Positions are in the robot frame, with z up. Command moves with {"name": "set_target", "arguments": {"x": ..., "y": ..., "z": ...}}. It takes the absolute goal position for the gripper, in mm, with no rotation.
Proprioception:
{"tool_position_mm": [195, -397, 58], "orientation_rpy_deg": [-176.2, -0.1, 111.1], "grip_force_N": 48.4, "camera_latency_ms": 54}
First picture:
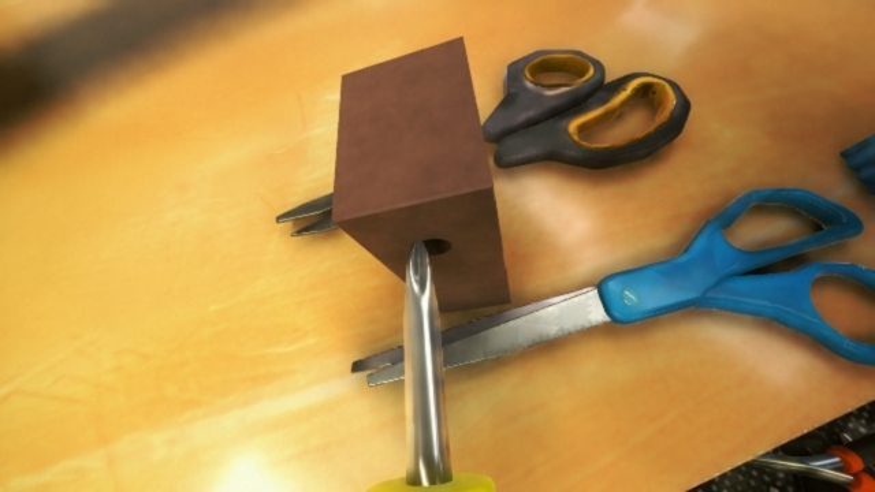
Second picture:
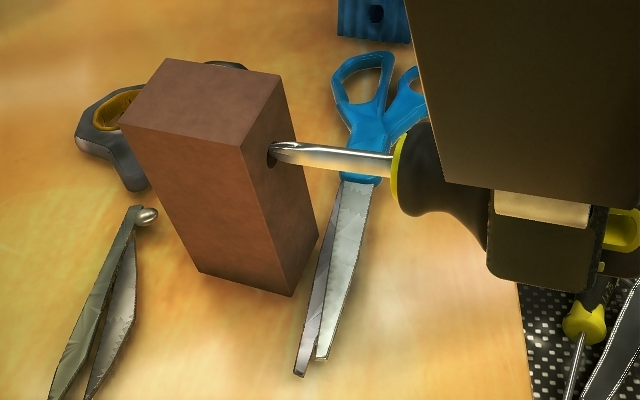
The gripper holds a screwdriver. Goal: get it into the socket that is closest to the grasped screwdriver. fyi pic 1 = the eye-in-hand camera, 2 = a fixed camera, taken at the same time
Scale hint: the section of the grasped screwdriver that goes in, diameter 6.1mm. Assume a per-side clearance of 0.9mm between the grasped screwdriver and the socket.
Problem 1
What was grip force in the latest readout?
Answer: 48.4 N
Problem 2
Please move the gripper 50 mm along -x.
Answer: {"name": "set_target", "arguments": {"x": 145, "y": -397, "z": 58}}
